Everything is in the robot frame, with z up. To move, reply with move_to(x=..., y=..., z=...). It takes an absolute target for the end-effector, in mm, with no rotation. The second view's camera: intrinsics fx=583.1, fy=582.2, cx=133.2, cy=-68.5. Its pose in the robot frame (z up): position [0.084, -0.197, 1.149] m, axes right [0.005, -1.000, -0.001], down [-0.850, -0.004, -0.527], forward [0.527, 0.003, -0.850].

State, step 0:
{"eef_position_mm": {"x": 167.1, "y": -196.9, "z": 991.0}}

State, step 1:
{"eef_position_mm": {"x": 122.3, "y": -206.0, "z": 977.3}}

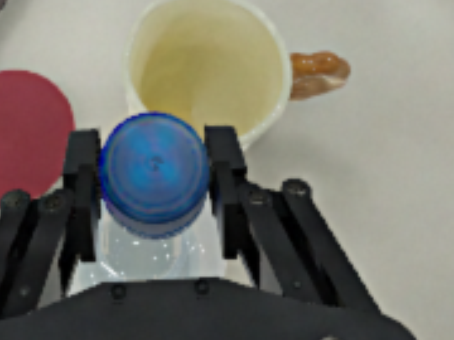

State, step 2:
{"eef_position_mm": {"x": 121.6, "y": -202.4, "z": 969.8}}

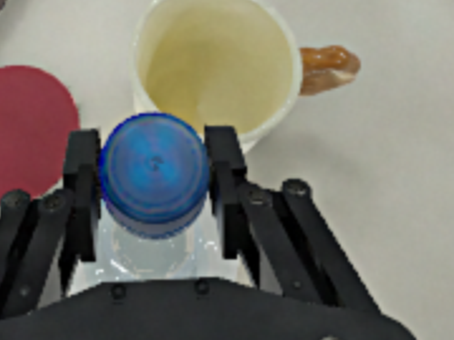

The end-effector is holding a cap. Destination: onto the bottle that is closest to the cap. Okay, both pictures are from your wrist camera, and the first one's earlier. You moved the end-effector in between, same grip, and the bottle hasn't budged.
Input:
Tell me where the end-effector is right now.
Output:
{"x": 121.6, "y": -202.4, "z": 969.8}
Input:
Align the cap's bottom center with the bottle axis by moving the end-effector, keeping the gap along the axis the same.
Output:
move_to(x=110.2, y=-202.4, z=969.8)
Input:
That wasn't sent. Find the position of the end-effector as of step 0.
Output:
{"x": 167.1, "y": -196.9, "z": 991.0}
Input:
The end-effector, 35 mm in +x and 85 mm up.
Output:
move_to(x=156.6, y=-202.4, z=1054.8)
